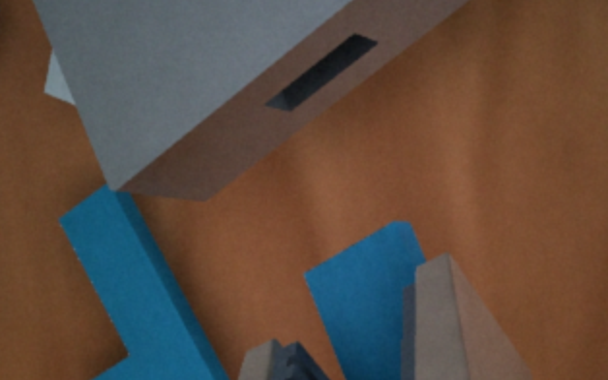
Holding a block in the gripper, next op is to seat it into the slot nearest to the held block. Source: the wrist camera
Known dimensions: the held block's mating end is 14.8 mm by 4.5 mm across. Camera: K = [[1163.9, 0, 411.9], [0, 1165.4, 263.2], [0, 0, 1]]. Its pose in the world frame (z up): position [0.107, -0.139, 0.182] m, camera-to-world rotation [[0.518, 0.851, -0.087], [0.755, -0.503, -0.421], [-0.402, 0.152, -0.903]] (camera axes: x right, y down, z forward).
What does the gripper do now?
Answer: Tilt the block's rear end 3° right and 4° to the near side, pivoting on its leading end. Shift the block 5.5 mm right and 1.2 mm to the near side. Then slide it straight in.

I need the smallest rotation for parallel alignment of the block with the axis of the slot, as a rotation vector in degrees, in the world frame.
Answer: [-1, -2, 4]

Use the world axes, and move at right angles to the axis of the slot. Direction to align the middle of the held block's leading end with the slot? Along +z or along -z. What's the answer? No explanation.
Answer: -z

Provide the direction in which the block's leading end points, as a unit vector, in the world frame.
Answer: [-0.98, 0.08, -0.18]
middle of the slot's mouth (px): [321, 74]
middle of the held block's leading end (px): [356, 248]
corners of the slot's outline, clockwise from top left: [263, 105], [354, 32], [379, 42], [290, 112]
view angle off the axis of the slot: 64°
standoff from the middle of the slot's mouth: 23.1 mm
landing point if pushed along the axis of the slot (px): [284, 95]
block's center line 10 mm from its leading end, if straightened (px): [388, 318]
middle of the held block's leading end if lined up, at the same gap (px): [394, 226]
